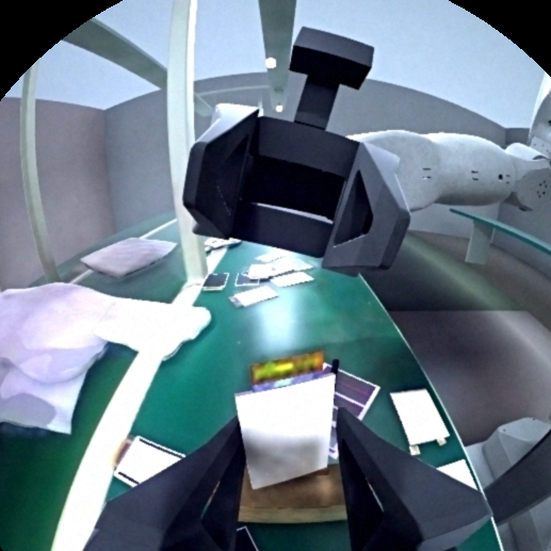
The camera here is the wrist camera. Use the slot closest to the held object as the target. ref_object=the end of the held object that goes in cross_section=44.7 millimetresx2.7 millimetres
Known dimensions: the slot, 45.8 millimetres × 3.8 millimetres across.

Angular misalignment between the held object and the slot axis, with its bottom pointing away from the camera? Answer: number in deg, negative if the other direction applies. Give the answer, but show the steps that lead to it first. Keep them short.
Bottom at (290, 477)
50 mm back along its center line: (289, 410)
If it were straight, that would be at (290, 433)
The difference has a component of 25.6 px further from the camera
At about 1.91 px/mm, that's 25.6 / 1.91 = 13.4 mm
Its tail end leans asin(13.4 / 50) = 16° that way, so its bottom points nearer to the camera
Answer: -16
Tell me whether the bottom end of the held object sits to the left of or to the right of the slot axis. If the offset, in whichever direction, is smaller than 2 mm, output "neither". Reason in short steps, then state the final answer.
Bottom at (290, 477), slot at (292, 473)
Gap along the axis ≈ 8.2 mm
Pushed straight in, it lands at (290, 482)
Its miss has a component of 1.6 px to the left
Scale that way ≈ 1.69 px/mm
Offset = 1.6 / 1.69 = 0.9 mm
Answer: neither
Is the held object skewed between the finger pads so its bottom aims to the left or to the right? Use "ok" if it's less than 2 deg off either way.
ok
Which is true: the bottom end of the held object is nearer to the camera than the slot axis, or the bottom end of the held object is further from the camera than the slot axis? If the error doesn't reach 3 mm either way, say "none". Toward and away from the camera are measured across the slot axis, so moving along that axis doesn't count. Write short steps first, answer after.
Bottom at (290, 477), slot at (292, 473)
Gap along the axis ≈ 8.2 mm
Pushed straight in, it lands at (290, 482)
Its miss has a component of 8.3 px nearer to the camera
Scale that way ≈ 1.48 px/mm
Offset = 8.3 / 1.48 = 5.6 mm
Answer: Nearer
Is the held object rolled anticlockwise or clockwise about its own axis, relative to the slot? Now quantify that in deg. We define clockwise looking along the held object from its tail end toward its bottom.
Anticlockwise, 20 deg
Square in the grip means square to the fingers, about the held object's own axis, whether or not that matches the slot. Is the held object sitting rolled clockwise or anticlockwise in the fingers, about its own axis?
Anticlockwise
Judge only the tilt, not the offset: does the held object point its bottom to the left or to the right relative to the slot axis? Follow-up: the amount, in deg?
Right, 1 deg
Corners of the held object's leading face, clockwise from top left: (251, 486), (325, 464), (327, 467), (252, 489)
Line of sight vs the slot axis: 22 deg
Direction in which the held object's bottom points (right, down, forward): [0.02, 0.95, 0.31]
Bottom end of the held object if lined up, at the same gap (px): (292, 468)
